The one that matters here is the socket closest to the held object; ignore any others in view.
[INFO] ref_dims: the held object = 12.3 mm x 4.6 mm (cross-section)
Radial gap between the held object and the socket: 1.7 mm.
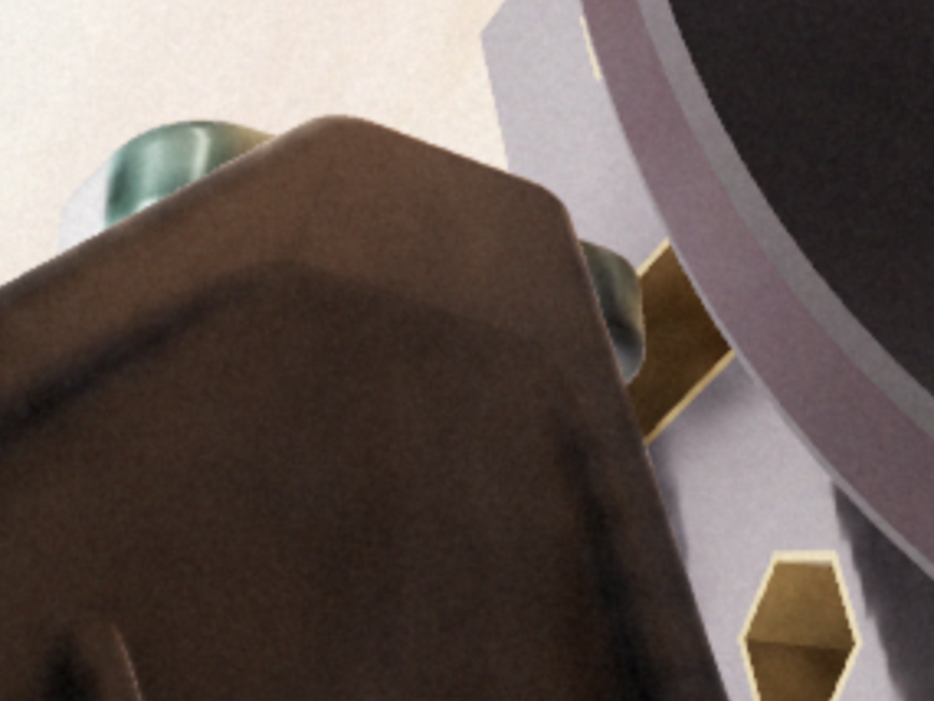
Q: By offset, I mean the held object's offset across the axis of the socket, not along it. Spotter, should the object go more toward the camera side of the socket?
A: No
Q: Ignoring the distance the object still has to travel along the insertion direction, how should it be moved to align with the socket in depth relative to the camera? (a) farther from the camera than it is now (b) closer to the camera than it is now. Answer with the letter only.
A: a
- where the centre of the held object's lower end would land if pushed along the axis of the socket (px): x=720, y=386
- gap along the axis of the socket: 6.9 mm
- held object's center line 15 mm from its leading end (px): x=316, y=280
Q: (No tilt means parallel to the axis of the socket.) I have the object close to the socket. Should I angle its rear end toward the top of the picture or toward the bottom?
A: Bottom
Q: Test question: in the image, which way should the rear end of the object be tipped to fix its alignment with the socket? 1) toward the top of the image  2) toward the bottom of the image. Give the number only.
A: 2
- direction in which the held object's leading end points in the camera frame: [0.78, 0.28, 0.55]
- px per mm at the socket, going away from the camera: 11.4
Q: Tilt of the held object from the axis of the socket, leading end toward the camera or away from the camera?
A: away
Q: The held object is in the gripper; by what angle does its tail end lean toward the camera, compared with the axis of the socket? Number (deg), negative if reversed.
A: 2
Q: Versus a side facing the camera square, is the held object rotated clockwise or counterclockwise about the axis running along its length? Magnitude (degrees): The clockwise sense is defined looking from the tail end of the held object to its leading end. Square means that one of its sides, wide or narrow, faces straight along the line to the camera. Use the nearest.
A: counterclockwise, 34°
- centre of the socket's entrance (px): x=703, y=291
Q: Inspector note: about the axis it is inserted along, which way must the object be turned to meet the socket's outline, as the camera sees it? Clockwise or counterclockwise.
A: counterclockwise
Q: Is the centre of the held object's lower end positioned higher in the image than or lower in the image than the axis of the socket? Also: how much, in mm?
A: lower, 4.4 mm
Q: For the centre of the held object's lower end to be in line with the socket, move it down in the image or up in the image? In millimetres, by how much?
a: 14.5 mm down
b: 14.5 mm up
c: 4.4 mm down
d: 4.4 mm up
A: d
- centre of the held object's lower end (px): x=598, y=365
